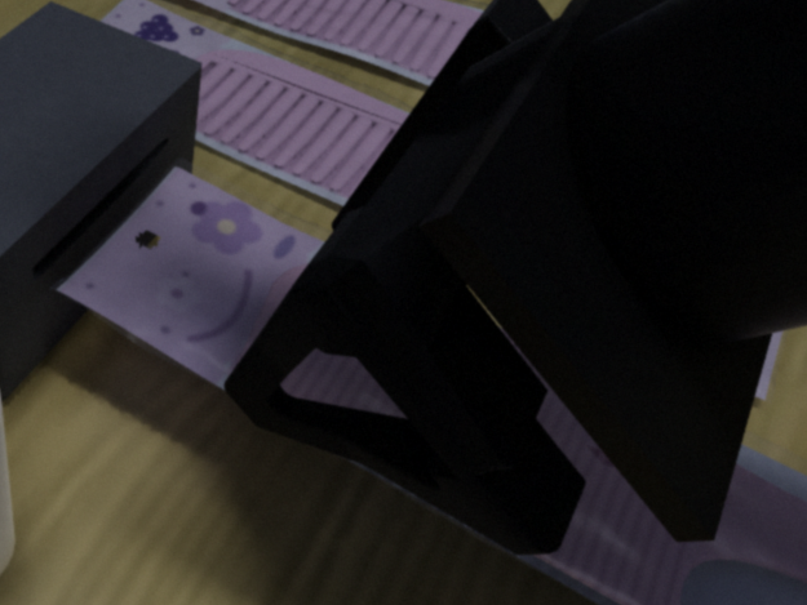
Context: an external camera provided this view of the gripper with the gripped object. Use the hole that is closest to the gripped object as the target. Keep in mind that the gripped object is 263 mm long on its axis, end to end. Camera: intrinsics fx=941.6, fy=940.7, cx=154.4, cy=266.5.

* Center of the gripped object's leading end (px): [116, 220]
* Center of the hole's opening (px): [105, 203]
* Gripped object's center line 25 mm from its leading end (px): [193, 259]
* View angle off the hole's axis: 65.8°
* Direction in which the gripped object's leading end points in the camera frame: [-0.84, -0.43, 0.32]
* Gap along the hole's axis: 3.7 mm
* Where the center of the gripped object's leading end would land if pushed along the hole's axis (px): [105, 215]
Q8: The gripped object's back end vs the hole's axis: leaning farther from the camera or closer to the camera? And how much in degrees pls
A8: 1.1° farther
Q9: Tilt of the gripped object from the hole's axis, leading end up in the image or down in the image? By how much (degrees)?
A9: 0.5° up
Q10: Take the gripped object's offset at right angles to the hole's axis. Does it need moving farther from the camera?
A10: No.
